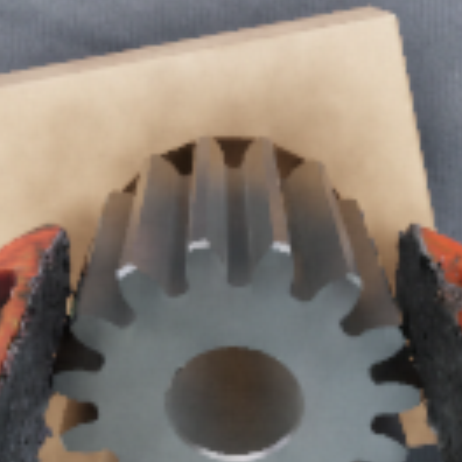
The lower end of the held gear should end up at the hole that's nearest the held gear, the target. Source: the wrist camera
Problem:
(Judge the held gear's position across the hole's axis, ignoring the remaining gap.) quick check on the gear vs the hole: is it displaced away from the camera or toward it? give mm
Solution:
toward the camera, 6 mm
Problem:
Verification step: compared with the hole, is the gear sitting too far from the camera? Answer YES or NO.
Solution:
NO
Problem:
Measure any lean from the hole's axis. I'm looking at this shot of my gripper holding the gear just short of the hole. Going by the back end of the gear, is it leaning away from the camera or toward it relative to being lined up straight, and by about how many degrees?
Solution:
Away from the camera, 12°
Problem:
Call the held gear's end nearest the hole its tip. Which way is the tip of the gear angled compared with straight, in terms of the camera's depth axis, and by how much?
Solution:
Toward the camera, 12°
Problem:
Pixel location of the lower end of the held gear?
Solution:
[230, 261]
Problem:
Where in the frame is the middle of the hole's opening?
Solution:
[229, 267]
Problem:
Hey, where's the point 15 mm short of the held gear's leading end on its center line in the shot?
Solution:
[232, 336]
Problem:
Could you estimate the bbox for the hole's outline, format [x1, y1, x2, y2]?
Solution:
[98, 136, 363, 396]
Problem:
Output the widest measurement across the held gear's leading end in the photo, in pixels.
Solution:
280
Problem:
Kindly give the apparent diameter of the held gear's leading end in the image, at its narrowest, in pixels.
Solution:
244
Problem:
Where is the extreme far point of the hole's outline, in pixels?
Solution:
[232, 398]
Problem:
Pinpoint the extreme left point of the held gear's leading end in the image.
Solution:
[90, 262]
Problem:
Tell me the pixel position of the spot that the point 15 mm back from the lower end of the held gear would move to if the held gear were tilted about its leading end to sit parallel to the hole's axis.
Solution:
[231, 314]
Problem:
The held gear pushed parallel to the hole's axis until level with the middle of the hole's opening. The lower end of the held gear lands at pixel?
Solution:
[229, 234]
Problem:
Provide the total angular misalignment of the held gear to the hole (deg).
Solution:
12
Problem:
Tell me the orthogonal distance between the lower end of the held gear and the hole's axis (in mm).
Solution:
6
